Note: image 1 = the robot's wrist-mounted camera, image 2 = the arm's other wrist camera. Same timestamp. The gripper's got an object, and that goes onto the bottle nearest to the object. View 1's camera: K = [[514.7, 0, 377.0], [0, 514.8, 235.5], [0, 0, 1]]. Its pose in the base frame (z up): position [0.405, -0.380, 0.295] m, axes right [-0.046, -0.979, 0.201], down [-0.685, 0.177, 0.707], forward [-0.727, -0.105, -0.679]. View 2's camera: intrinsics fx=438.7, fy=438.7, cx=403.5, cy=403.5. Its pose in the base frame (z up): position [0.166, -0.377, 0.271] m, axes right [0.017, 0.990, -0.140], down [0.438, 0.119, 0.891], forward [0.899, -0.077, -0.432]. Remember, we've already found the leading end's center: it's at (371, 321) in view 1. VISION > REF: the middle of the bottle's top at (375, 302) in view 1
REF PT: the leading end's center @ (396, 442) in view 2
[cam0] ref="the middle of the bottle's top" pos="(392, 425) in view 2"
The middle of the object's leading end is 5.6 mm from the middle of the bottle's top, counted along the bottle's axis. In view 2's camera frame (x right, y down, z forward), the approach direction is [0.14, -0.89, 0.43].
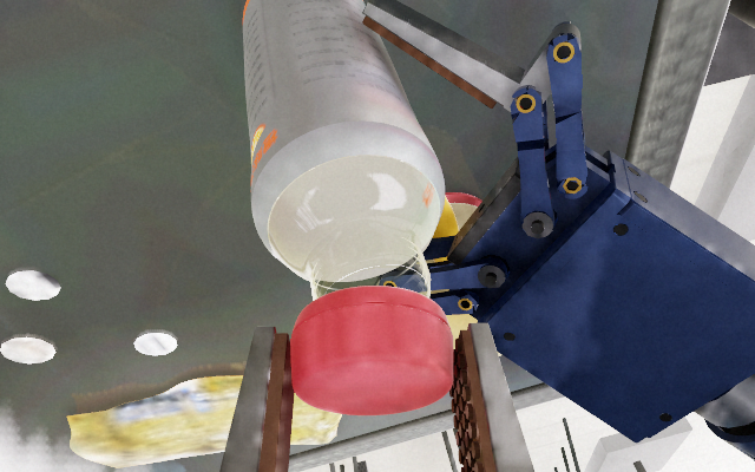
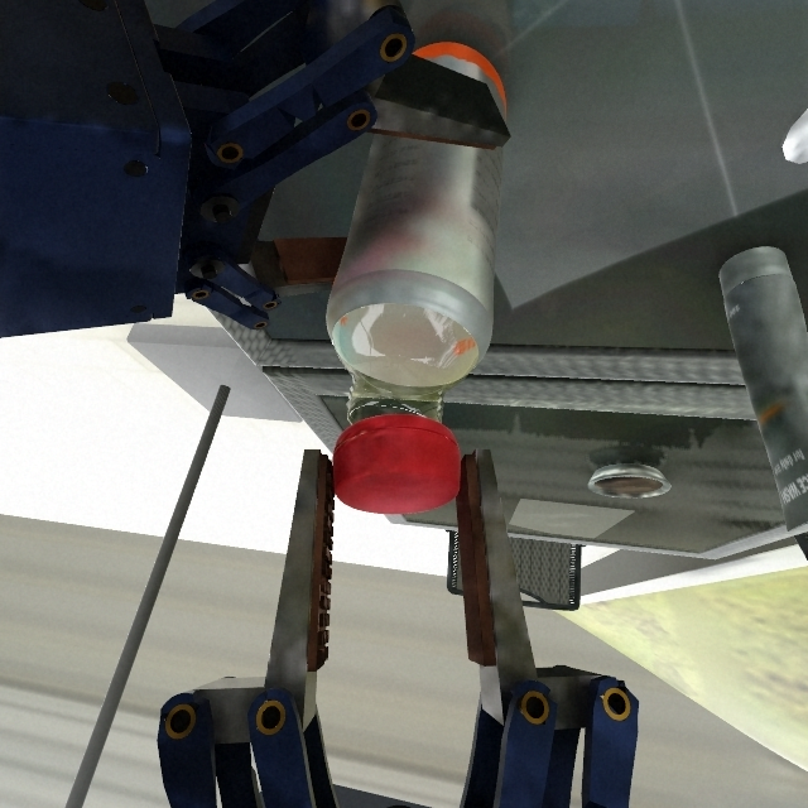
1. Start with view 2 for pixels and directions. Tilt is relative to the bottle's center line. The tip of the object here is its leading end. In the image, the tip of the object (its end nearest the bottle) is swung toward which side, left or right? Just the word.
left
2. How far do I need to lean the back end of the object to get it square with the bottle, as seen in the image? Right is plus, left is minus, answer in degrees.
-9°
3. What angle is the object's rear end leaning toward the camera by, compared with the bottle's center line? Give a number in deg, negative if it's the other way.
7
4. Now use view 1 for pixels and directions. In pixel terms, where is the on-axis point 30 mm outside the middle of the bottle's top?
(402, 411)
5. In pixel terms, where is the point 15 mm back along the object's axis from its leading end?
(372, 379)
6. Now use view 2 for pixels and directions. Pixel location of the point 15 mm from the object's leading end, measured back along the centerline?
(397, 486)
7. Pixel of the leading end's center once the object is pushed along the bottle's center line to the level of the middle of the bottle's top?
(398, 426)
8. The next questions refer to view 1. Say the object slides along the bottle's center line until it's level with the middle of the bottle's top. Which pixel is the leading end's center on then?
(367, 304)
